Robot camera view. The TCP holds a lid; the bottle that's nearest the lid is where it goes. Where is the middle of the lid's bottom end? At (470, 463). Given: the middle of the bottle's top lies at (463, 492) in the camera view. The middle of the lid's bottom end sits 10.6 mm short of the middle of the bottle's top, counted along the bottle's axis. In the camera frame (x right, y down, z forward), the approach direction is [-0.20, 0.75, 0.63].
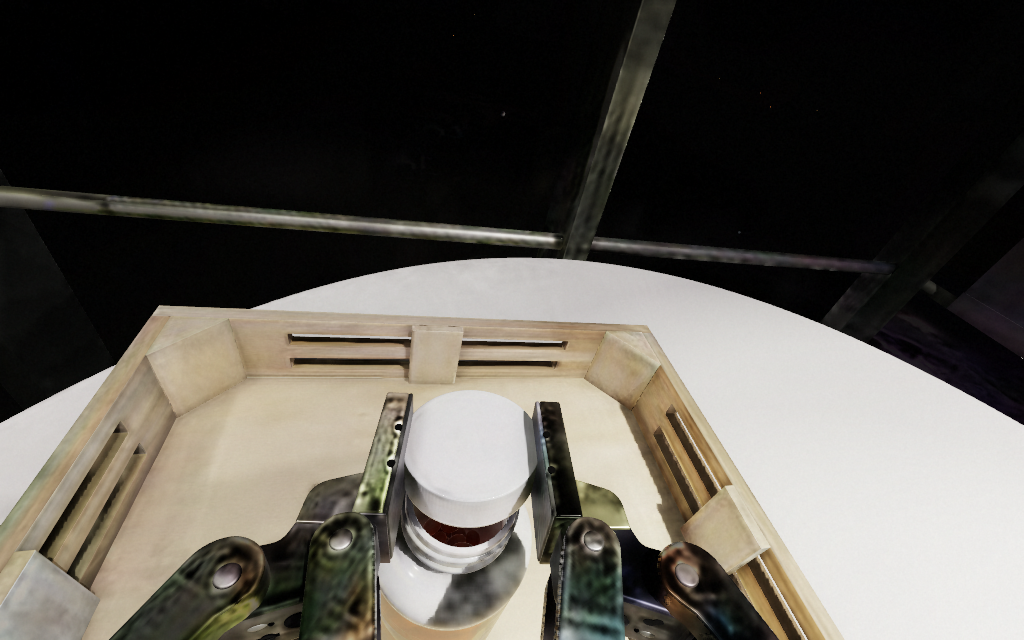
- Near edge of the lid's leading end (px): (452, 526)
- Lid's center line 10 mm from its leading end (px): (472, 441)
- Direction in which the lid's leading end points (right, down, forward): [-0.11, 0.83, 0.54]
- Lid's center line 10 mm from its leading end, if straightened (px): (475, 445)
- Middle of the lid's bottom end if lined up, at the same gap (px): (468, 474)
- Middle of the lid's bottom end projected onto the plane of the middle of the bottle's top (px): (465, 481)
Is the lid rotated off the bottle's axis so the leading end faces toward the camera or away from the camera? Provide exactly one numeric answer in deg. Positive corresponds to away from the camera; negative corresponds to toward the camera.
-6
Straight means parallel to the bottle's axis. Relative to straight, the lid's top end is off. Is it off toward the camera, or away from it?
away
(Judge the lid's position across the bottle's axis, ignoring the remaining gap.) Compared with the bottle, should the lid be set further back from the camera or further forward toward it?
Further forward
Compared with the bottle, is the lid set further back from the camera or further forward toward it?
Further back
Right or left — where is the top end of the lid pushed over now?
It is pushed over to the left.
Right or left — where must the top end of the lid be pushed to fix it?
It must be pushed to the right.
